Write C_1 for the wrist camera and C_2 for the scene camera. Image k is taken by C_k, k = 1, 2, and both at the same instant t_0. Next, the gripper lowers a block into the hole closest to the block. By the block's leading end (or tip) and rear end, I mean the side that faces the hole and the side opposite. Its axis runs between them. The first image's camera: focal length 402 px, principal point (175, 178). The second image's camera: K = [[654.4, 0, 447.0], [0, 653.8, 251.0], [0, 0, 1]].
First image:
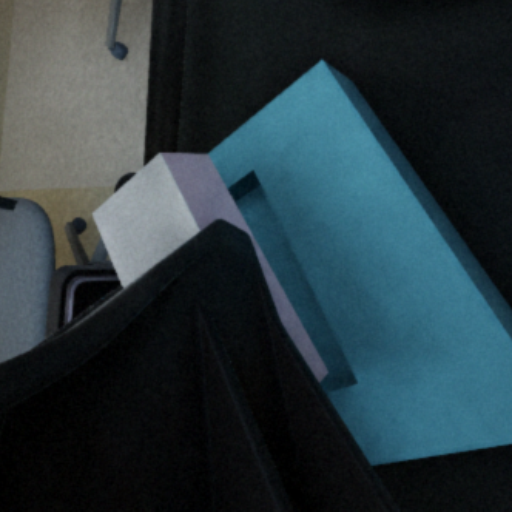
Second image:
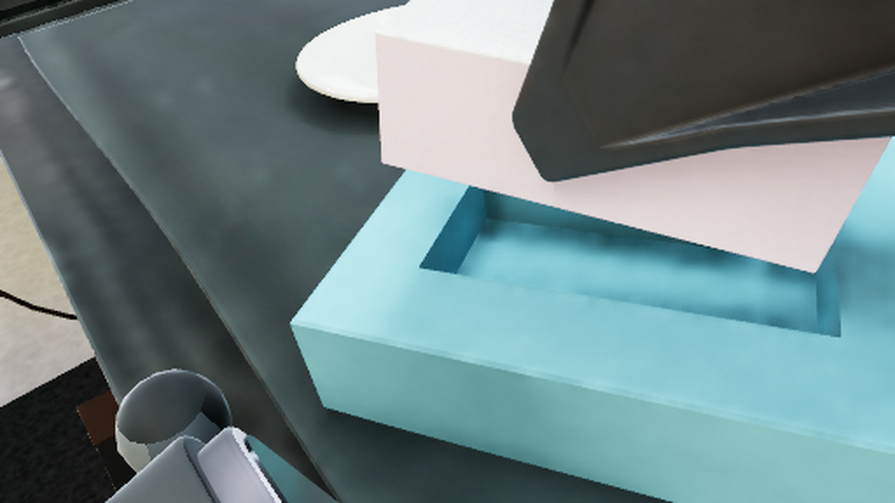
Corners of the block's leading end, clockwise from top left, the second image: (453, 76), (811, 151), (815, 274), (381, 163)
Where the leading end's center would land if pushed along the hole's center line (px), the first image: (250, 273)
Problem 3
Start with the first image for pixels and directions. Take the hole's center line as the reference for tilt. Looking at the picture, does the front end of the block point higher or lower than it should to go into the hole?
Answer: higher
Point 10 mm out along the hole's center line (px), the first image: (239, 288)
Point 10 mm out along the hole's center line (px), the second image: (626, 191)
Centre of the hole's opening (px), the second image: (624, 234)
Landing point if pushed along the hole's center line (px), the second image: (600, 231)
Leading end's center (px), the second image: (602, 157)
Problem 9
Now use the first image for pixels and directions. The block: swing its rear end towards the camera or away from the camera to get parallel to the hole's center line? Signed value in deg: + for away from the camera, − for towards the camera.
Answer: 3.1
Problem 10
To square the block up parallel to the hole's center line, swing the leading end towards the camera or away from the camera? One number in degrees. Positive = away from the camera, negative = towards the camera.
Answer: -3.1
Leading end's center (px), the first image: (220, 276)
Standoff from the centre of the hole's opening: 16.8 mm
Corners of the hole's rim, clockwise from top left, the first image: (186, 218), (253, 169), (358, 383), (259, 411)
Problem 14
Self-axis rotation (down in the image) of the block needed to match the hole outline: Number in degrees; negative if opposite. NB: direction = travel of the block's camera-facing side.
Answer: 0.0
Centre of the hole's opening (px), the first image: (256, 285)
